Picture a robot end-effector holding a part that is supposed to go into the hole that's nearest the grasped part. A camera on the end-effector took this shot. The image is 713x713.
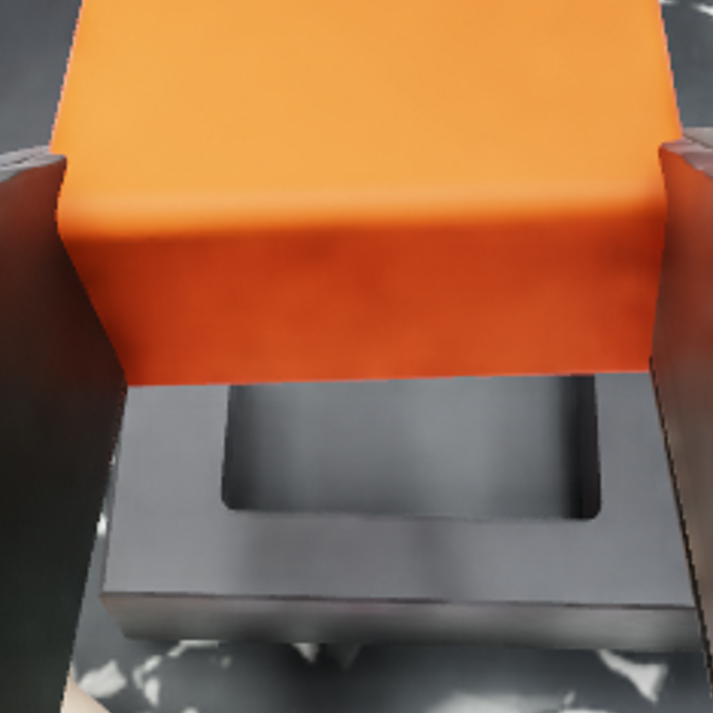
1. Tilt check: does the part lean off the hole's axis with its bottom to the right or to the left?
right

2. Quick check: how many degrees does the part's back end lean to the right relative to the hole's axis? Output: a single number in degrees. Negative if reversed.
-7.5

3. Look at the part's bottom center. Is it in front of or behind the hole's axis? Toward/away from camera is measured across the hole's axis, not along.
in front

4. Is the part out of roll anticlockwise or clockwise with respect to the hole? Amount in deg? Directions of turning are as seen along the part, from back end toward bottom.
0.8 deg anticlockwise

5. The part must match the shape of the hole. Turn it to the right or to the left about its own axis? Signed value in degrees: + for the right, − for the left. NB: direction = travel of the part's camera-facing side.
-0.8

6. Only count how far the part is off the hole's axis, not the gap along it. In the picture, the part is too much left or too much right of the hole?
Too much left

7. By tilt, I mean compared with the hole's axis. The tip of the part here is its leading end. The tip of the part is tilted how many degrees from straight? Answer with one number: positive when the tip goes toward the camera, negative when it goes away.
+11.0°

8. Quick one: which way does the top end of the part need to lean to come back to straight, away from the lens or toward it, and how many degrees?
Toward the lens, 11.0°

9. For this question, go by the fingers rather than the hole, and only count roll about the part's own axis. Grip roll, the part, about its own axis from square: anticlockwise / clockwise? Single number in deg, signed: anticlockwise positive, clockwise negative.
-0.2

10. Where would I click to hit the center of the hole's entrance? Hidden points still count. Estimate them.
(413, 382)

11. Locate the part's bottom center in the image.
(384, 227)

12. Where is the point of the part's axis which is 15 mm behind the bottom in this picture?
(370, 106)

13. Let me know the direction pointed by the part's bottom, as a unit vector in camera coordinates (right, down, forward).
[0.05, 0.65, 0.76]

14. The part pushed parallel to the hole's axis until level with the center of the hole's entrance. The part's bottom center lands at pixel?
(365, 438)
